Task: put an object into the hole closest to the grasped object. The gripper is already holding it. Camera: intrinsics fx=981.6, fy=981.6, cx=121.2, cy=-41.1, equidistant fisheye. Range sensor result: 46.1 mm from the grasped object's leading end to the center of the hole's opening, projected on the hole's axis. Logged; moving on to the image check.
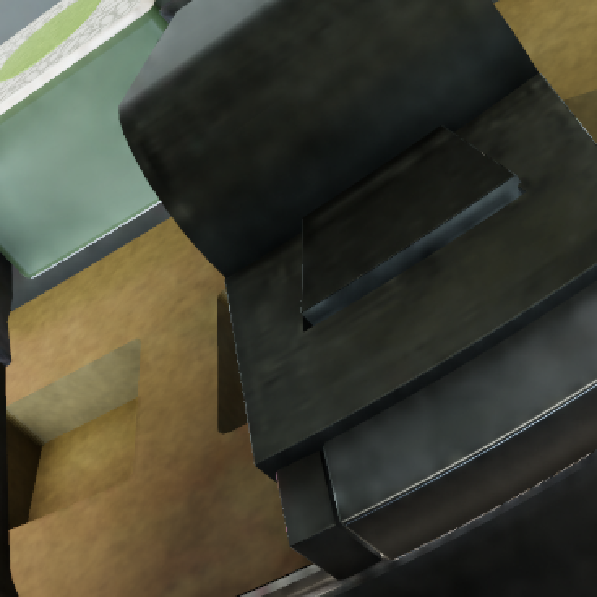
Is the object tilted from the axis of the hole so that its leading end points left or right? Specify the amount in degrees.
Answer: 0 deg

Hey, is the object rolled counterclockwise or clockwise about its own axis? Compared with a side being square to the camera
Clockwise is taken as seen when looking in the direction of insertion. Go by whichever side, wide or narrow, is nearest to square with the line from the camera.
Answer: clockwise

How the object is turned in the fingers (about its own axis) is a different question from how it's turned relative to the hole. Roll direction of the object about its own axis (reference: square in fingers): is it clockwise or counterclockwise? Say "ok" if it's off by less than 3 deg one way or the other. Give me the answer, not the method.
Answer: ok

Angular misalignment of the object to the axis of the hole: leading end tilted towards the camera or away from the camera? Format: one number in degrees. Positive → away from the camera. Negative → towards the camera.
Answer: 1

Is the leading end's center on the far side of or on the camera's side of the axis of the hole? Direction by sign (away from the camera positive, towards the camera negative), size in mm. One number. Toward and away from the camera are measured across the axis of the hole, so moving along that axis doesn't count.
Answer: -8.5

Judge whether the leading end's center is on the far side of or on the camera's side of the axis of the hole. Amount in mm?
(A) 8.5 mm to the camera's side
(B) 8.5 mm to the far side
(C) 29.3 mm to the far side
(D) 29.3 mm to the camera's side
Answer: A

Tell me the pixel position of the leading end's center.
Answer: (143, 146)

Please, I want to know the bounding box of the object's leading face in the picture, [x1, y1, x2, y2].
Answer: [26, 22, 263, 286]

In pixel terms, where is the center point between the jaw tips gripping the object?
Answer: (86, 80)

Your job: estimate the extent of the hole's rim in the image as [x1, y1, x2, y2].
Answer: [215, 189, 429, 437]

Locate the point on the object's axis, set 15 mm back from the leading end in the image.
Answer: (77, 70)

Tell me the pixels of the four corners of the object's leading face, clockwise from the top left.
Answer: (56, 148), (244, 22), (263, 142), (26, 286)

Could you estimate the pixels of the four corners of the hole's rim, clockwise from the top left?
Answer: (215, 293), (388, 189), (429, 325), (218, 437)

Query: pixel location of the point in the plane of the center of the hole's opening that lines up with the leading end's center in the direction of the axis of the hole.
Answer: (319, 339)

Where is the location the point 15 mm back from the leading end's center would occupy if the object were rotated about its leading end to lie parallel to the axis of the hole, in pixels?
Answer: (76, 70)

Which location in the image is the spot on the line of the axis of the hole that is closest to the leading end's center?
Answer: (141, 120)

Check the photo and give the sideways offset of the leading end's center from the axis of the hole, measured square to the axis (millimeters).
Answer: 8.8

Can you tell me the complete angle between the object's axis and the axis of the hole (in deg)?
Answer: 1
